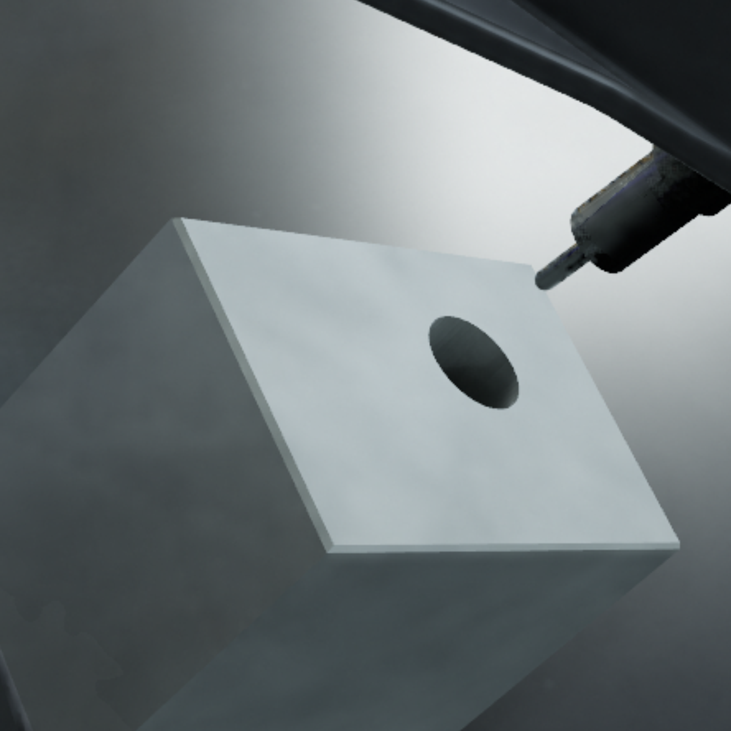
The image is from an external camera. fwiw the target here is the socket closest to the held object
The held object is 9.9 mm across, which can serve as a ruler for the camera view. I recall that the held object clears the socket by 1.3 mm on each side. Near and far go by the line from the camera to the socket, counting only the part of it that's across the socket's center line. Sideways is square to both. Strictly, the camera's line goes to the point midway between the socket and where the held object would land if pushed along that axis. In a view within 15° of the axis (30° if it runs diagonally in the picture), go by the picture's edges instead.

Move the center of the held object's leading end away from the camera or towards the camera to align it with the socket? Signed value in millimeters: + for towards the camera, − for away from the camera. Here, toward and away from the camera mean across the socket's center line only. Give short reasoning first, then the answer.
Leading end at (537, 285), socket at (474, 362)
Gap along the axis ≈ 12.6 mm
Pushed straight in, it lands at (462, 356)
Its miss has a component of 4.5 px towards the camera
Scale that way ≈ 4.77 px/mm
Offset = 4.5 / 4.77 = 0.9 mm
Answer: -0.9
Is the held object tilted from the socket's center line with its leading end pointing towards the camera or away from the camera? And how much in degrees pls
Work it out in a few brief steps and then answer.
If it were straight, the held object would be seen about 62° from end-on
It's seen about 57° from end-on
Its rear end leans 62 - 57 = 5° towards the camera, so its leading end points away from the camera
Answer: away, 5°
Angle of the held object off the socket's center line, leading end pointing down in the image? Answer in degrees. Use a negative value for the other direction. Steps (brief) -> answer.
Leading end at (537, 285)
20 mm back along its center line: (672, 184)
If it were straight, that would be at (664, 164)
The difference has a component of 20.0 px down in the image
At about 10.0 px/mm, that's 20.0 / 10.0 = 2.0 mm
Its rear end leans asin(2.0 / 20) = 6° that way, so its leading end points up in the image
Answer: -6
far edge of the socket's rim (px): (495, 342)
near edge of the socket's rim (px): (452, 383)
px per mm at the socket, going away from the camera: 4.8
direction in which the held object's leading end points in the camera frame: [-0.68, 0.47, 0.56]
